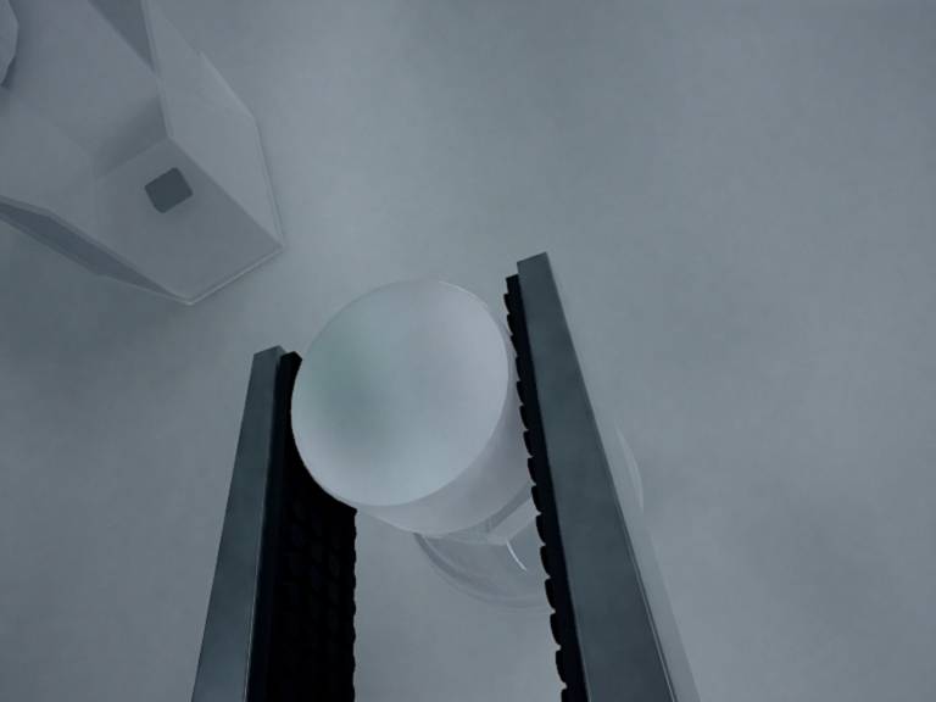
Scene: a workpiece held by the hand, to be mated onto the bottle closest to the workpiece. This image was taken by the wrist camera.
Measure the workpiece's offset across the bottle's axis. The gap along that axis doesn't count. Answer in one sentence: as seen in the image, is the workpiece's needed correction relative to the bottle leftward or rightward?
Its needed correction is rightward.
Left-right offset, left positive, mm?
1.8 mm
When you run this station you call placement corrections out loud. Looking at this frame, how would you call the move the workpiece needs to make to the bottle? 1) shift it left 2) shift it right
2
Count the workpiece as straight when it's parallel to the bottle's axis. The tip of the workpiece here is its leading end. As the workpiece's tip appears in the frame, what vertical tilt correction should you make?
Tip tilted up
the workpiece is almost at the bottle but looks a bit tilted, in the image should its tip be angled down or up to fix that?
its tip should be angled up.
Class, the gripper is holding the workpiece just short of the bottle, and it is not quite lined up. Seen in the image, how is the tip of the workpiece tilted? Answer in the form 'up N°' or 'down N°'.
down 9°
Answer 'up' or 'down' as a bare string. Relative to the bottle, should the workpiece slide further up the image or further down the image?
down
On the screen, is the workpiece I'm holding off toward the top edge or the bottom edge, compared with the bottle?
top
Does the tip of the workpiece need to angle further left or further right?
Further left
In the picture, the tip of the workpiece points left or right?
right
